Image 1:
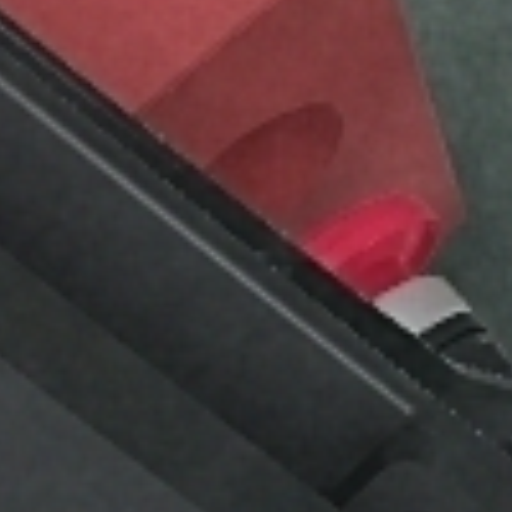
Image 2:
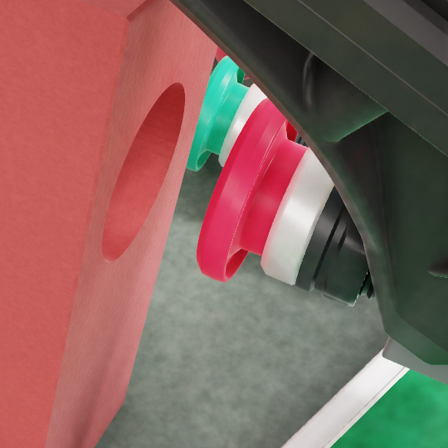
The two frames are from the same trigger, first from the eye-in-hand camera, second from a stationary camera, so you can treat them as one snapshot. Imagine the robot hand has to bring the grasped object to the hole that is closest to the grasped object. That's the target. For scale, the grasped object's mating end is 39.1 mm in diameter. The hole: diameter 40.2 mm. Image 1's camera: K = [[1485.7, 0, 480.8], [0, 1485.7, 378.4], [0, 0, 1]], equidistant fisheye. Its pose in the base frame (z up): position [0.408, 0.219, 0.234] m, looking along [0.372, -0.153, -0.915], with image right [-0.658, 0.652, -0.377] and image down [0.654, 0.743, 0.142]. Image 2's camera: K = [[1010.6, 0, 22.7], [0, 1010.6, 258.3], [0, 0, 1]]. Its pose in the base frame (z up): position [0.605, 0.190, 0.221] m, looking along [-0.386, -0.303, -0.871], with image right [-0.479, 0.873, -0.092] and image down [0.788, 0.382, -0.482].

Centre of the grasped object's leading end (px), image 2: (226, 179)
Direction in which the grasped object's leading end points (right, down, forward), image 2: [-0.87, -0.39, 0.31]
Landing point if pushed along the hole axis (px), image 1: (232, 188)
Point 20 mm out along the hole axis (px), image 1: (323, 296)
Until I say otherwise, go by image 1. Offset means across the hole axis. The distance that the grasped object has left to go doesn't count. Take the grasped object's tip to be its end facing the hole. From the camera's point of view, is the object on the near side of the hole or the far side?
The near side.
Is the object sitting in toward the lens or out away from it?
in
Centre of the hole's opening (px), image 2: (144, 174)
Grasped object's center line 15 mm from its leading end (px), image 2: (297, 207)
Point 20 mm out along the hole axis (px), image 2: (233, 208)
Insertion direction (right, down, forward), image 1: [-0.65, -0.74, 0.15]
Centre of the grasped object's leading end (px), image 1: (303, 271)
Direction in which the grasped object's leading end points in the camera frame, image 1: [-0.64, -0.75, 0.16]
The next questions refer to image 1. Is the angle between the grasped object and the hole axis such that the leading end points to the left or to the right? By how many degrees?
1° right
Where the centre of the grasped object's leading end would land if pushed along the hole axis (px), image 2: (150, 150)
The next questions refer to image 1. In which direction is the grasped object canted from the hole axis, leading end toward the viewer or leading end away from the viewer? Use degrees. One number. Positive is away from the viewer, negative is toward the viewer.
0
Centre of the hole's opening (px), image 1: (240, 199)
